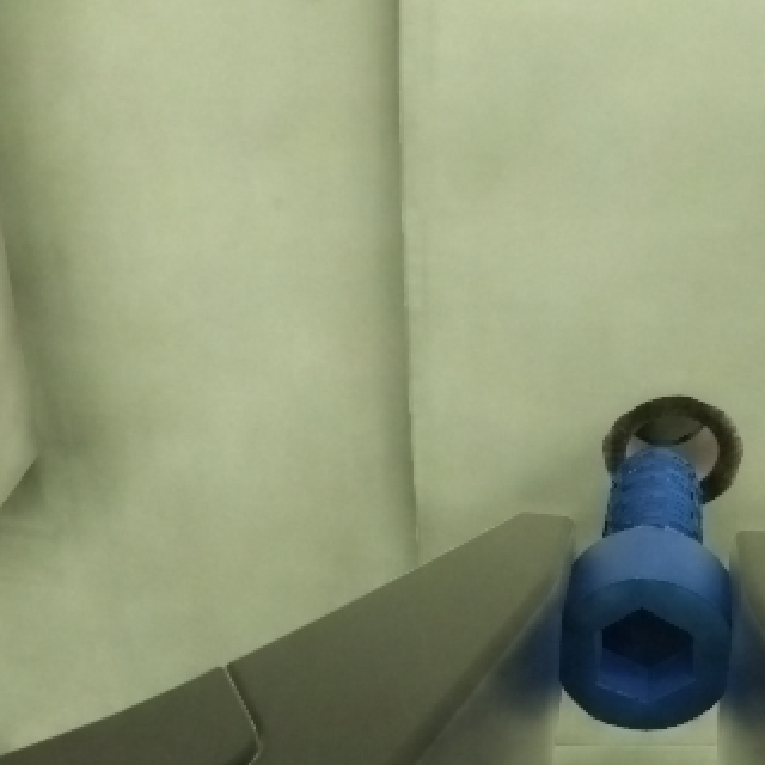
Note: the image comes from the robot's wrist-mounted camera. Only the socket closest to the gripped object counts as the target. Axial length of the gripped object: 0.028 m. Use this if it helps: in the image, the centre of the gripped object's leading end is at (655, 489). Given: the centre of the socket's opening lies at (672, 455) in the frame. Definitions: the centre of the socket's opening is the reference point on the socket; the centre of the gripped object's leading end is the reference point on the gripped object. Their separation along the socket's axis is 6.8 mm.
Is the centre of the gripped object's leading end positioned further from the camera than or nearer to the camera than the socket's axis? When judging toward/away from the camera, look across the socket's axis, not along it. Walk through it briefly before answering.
Leading end at (655, 489), socket at (672, 455)
Gap along the axis ≈ 6.8 mm
Pushed straight in, it lands at (651, 449)
Its miss has a component of 9.0 px nearer to the camera
Scale that way ≈ 9.07 px/mm
Offset = 9.0 / 9.07 = 1.0 mm
=> Nearer

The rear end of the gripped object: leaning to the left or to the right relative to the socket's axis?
Left

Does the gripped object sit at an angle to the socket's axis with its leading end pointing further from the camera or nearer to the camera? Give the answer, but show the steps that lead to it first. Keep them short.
If it were straight, the gripped object would be seen about 34° from end-on
It's seen about 24° from end-on
Its rear end leans 34 - 24 = 10° nearer to the camera, so its leading end points further from the camera
=> Further

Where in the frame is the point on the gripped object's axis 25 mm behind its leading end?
(645, 637)

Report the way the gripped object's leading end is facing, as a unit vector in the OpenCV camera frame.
[0.06, -0.17, 0.98]

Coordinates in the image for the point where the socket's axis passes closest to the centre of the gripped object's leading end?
(677, 496)
